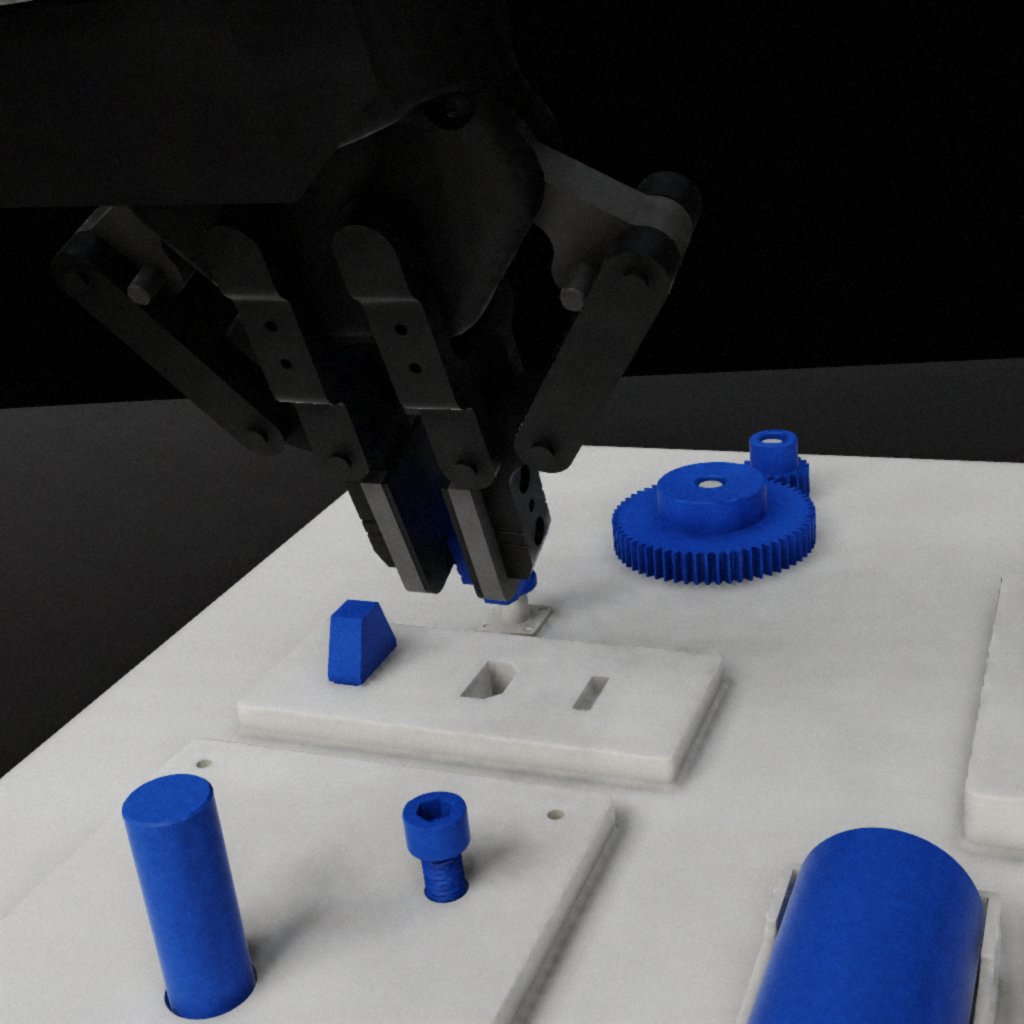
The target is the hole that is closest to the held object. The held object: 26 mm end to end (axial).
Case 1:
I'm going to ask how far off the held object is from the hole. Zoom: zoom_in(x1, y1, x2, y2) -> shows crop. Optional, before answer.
zoom_in(410, 530, 630, 750)
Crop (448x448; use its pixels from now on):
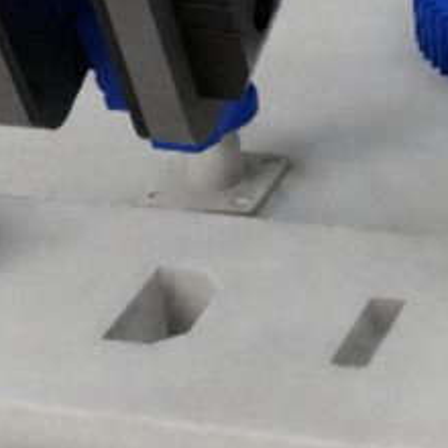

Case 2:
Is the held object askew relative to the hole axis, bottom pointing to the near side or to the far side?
Far side

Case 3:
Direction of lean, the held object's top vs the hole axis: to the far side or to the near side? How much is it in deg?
Near side, 24°

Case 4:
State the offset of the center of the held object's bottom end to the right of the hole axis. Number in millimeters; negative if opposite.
7.6

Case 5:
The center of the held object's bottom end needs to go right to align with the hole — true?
No

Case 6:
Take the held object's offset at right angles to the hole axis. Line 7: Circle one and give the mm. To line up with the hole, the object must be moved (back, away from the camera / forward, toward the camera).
Back, away from the camera, 3.9 mm

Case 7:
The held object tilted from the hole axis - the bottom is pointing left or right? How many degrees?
Right, 10°

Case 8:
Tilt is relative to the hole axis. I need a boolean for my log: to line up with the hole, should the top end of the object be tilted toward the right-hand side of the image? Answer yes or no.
yes

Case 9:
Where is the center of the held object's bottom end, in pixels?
[204, 97]

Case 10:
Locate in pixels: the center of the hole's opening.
[167, 304]

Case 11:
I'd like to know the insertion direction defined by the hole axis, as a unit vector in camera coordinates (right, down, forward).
[0.10, 0.92, 0.39]

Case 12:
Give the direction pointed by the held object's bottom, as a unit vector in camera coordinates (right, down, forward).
[0.25, 0.65, 0.72]

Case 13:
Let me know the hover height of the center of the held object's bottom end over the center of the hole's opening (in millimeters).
29.9 mm

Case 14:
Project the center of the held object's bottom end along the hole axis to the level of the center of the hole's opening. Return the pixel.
[229, 312]

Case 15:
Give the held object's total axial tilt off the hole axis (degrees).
26°
